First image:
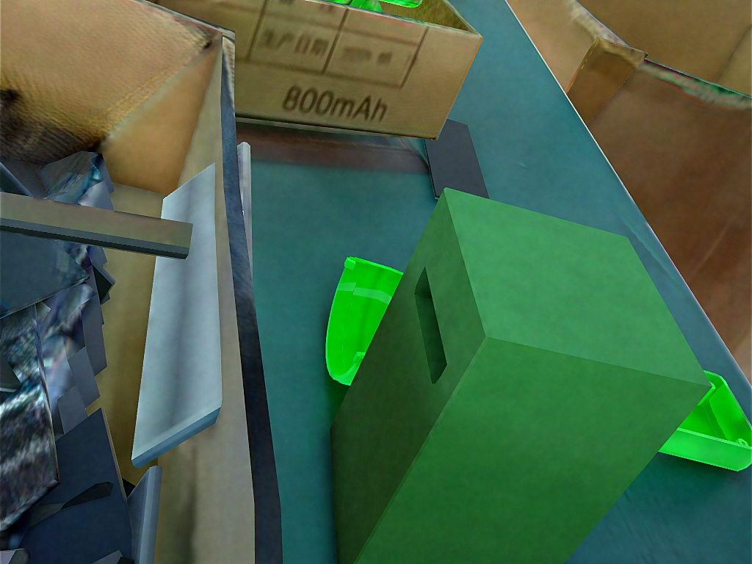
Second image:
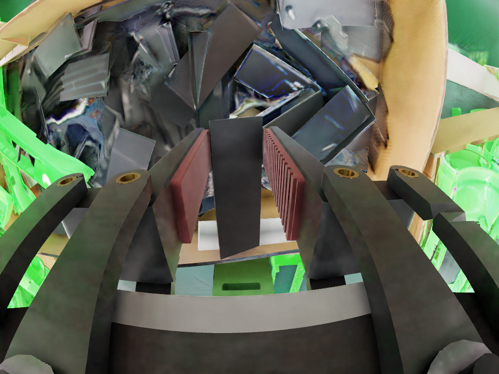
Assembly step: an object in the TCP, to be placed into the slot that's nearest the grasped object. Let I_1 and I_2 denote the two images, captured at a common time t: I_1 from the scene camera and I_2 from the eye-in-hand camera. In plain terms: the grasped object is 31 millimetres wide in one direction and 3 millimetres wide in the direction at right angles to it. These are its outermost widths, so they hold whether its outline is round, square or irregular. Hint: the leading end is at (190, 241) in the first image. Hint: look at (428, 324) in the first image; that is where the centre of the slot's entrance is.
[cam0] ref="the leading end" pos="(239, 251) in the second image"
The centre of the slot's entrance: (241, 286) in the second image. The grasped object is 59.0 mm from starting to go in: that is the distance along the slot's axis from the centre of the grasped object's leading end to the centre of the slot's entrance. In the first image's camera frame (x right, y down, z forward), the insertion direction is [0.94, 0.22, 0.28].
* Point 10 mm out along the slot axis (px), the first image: (390, 315)
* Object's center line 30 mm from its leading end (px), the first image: (42, 217)
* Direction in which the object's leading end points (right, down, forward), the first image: [0.96, 0.15, 0.23]
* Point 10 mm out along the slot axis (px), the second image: (241, 280)
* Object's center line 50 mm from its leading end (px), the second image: (237, 189)
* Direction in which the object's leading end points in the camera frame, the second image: [0.00, 0.89, 0.45]
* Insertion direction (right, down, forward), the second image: [0.00, 0.85, 0.52]
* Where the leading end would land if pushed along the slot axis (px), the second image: (241, 293)
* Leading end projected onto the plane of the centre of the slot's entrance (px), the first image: (441, 299)

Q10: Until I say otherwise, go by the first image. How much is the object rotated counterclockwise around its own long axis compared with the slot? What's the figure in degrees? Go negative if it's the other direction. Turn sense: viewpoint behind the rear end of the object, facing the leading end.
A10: 26

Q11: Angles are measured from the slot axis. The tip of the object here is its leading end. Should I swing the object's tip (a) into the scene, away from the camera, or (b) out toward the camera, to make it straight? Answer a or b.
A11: a

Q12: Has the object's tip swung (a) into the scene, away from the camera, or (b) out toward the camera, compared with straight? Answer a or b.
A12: b

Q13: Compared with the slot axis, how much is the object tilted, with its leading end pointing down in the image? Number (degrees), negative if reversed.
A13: -4

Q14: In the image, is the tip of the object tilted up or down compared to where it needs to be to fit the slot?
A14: up

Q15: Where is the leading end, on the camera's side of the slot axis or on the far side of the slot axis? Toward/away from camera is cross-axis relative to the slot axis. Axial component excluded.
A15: Camera's side

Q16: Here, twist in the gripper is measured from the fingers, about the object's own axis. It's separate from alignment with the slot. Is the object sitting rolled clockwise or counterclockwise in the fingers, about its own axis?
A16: Counterclockwise
